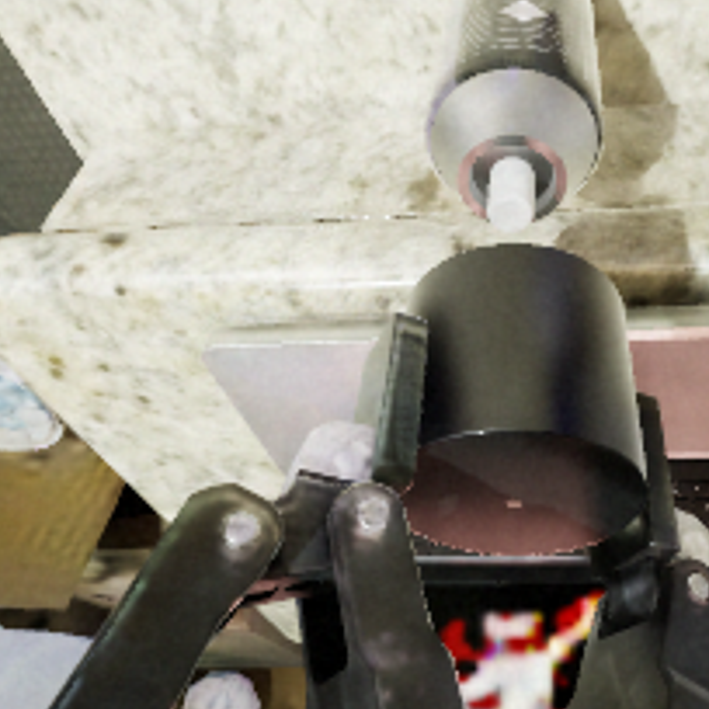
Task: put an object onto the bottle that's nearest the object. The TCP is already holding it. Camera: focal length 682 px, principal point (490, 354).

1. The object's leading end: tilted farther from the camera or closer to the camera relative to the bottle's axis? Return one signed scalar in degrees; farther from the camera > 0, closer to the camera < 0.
1
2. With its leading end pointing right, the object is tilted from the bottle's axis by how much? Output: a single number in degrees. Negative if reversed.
-2
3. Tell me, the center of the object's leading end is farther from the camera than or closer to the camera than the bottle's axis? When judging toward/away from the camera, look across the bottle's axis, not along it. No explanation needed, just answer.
Farther
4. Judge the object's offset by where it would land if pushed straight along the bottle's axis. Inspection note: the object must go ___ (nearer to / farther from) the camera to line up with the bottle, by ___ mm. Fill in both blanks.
Nearer to, 6.7 mm
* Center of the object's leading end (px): (514, 324)
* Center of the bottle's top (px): (510, 217)
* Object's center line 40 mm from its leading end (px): (514, 473)
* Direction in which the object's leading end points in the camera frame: [0.02, -0.77, 0.63]
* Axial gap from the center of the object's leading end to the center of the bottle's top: 30.8 mm
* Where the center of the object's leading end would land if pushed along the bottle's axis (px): (516, 237)
